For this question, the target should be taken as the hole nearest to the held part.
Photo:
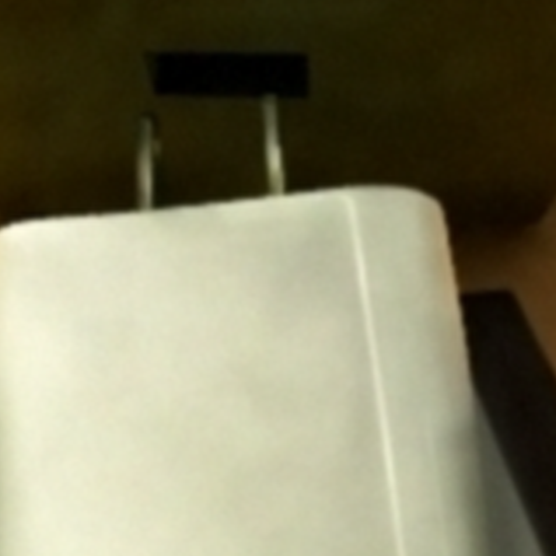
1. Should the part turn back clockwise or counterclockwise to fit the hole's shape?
clockwise

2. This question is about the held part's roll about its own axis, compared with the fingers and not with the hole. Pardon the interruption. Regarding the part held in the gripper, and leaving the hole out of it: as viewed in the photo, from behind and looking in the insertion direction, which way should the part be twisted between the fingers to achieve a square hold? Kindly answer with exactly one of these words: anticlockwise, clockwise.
clockwise

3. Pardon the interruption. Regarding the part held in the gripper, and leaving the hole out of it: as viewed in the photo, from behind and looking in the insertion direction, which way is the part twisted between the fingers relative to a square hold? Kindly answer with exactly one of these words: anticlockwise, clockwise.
anticlockwise

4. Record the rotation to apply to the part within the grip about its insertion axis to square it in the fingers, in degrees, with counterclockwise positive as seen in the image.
-8°

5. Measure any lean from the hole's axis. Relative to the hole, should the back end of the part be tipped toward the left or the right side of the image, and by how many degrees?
Toward the left side, 7 degrees

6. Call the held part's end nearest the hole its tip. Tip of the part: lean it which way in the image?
Right

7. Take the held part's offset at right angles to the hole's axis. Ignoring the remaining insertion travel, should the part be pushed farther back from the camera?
No.

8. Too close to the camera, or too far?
Too far.

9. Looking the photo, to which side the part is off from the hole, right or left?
Left
